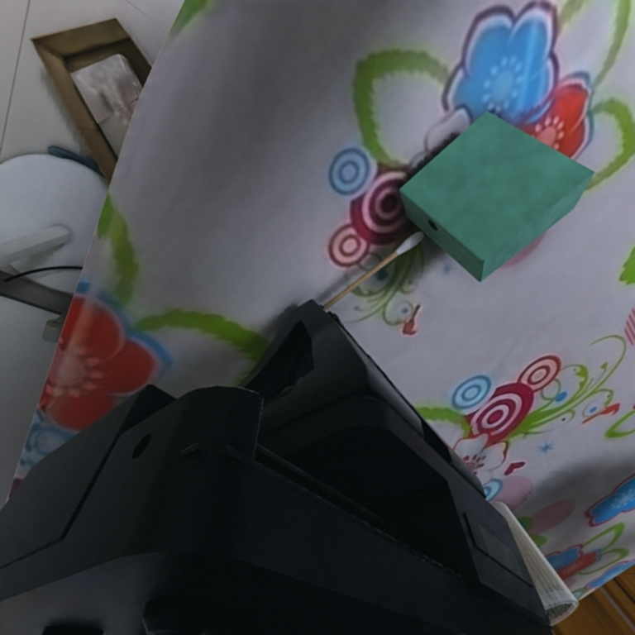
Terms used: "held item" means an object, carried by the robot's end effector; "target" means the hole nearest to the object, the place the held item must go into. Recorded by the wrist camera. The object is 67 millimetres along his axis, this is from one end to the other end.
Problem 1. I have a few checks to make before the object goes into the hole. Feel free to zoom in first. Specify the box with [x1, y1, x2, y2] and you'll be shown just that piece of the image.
[350, 180, 470, 300]
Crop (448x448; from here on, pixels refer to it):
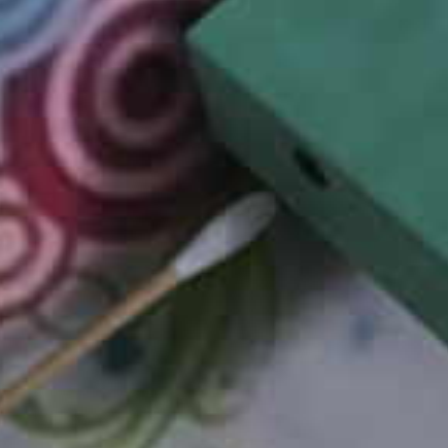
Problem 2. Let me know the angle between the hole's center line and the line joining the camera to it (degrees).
74.4 degrees
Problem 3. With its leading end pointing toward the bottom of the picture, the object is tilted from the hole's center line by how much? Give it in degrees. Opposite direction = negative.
+3.5
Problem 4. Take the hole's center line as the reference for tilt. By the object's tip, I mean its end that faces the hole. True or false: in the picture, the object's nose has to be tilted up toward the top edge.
True
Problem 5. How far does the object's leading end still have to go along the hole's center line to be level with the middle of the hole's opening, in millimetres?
2.8 mm
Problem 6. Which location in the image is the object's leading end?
(274, 197)
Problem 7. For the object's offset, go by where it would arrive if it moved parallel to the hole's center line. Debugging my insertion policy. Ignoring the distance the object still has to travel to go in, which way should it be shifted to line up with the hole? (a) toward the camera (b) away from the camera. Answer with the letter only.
a
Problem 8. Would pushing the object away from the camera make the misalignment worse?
Yes
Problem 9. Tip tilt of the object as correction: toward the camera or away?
As correction, the tip should be tilted 4.2° away from the camera.
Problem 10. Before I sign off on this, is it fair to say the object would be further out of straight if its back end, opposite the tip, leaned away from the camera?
Yes
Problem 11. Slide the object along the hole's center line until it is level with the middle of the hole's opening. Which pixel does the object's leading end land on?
(297, 178)
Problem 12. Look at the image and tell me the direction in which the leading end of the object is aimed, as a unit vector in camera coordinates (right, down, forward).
[0.78, -0.58, -0.24]
